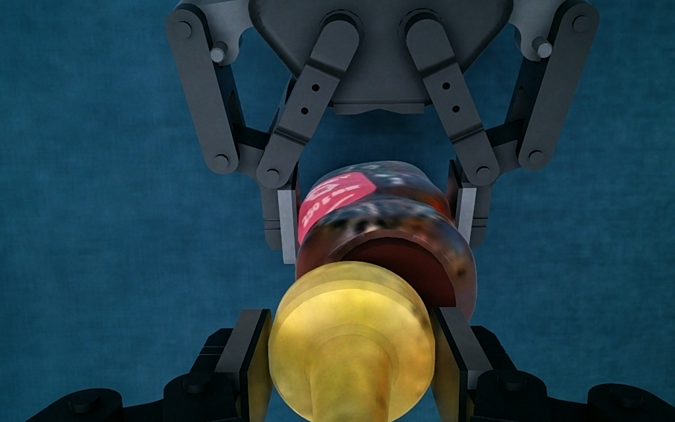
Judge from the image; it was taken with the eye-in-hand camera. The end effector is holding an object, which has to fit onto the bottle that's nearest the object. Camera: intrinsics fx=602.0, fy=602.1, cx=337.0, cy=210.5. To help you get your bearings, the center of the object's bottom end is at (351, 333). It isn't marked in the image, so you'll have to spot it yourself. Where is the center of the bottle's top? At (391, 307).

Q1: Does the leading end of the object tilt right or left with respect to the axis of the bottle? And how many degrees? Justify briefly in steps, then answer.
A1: Leading end at (351, 333)
30 mm back along its center line: (351, 397)
If it were straight, that would be at (354, 388)
The difference has a component of 4.1 px left
At about 4.6 px/mm, that's 4.1 / 4.6 = 0.9 mm
Its rear end leans asin(0.9 / 30) = 2° that way, so its leading end points right
So: 2° right
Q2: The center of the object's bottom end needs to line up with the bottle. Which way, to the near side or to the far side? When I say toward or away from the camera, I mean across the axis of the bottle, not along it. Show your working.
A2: Leading end at (351, 333), bottle at (391, 307)
Gap along the axis ≈ 11.0 mm
Pushed straight on, it lands at (350, 318)
Its miss has a component of 4.4 px to the far side
Scale that way ≈ 3.34 px/mm
Offset = 4.4 / 3.34 = 1.3 mm
So: near side
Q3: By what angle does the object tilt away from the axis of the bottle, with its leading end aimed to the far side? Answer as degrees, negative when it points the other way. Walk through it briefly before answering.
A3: Leading end at (351, 333)
30 mm back along its center line: (351, 397)
If it were straight, that would be at (354, 388)
The difference has a component of 7.8 px to the far side
At about 4.23 px/mm, that's 7.8 / 4.23 = 1.8 mm
Its rear end leans asin(1.8 / 30) = 3° that way, so its leading end points to the near side
So: -3
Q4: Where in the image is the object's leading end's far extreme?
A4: (362, 402)
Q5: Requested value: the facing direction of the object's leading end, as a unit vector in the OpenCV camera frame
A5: [0.02, -0.26, 0.96]
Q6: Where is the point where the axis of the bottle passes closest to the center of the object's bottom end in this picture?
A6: (395, 322)
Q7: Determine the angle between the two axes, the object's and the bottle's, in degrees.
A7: 4
